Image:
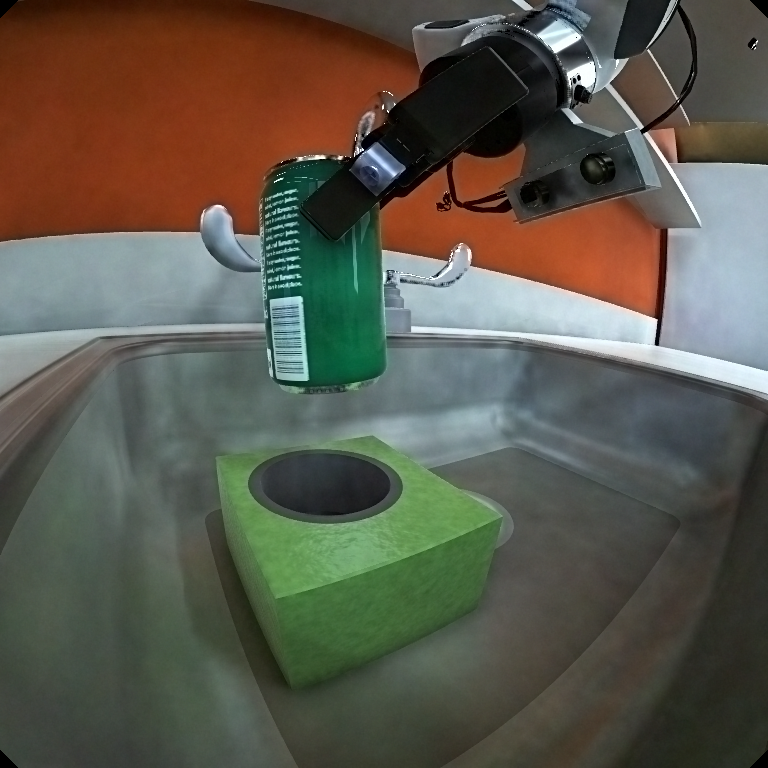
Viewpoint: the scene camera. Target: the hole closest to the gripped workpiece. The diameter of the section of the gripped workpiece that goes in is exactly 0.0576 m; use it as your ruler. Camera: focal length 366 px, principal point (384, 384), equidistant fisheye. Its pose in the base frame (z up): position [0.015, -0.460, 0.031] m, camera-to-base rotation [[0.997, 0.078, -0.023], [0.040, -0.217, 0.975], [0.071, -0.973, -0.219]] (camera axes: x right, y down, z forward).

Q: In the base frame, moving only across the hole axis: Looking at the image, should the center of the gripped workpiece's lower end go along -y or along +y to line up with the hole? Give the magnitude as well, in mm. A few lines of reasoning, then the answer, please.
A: Move right ≈ -0.8 mm, along [0.98, 0.18, 0.00]
Move to the far side ≈ -20.1 mm, along [-0.18, 0.98, 0.00]
y: -0.8 × 0.18 + -20.1 × 0.98 = -19.8 mm
Final answer: -y, 19.8 mm
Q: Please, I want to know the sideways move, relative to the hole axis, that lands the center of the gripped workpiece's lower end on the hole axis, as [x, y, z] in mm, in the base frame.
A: [2.8, -20.0, 0.0]
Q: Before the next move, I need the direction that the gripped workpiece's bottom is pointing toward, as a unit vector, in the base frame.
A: [0.12, 0.01, -0.99]
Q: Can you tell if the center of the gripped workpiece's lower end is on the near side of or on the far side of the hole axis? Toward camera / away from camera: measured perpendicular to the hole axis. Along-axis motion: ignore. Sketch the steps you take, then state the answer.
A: Bottom at (329, 382), hole at (325, 479)
Gap along the axis ≈ 42.5 mm
Pushed straight in, it lands at (327, 461)
Its miss has a component of 17.9 px to the far side
Scale that way ≈ 0.89 px/mm
Offset = 17.9 / 0.89 = 20.1 mm
Final answer: far side
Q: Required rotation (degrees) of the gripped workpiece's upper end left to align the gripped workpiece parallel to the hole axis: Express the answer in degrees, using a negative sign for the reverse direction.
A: -7
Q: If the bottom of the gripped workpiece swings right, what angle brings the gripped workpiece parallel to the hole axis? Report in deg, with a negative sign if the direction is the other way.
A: -7
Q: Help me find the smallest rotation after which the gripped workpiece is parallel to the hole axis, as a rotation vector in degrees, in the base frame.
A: [-1, 7, 0]
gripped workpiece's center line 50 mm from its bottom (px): (322, 280)
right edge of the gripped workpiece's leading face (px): (379, 378)
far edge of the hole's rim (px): (326, 453)
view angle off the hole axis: 62°
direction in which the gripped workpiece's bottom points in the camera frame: [0.05, 0.97, 0.22]
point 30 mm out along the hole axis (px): (326, 420)
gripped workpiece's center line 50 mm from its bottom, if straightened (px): (335, 279)
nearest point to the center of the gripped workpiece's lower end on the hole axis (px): (327, 393)
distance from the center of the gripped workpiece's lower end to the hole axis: 20.2 mm
